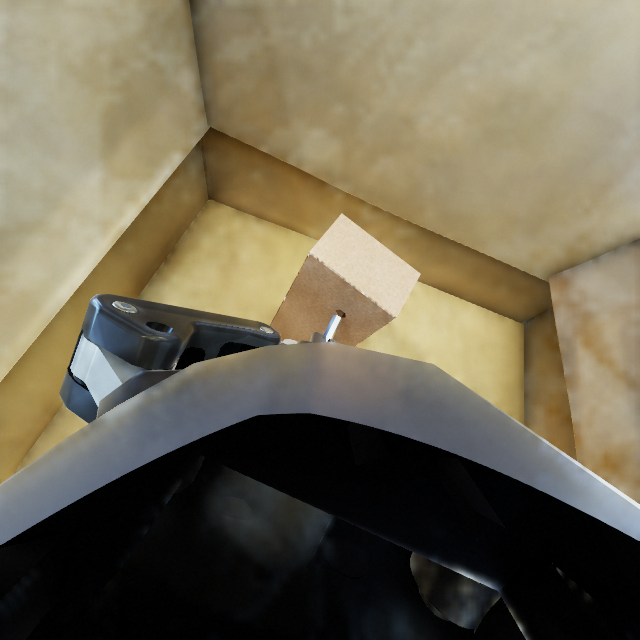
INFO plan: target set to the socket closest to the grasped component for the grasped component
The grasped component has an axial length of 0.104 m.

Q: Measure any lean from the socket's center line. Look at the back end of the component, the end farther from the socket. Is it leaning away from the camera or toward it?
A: Away
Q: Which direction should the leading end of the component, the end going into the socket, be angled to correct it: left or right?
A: right
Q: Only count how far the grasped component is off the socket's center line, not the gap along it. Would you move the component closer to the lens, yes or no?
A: No
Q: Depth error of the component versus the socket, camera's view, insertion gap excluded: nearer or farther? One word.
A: nearer
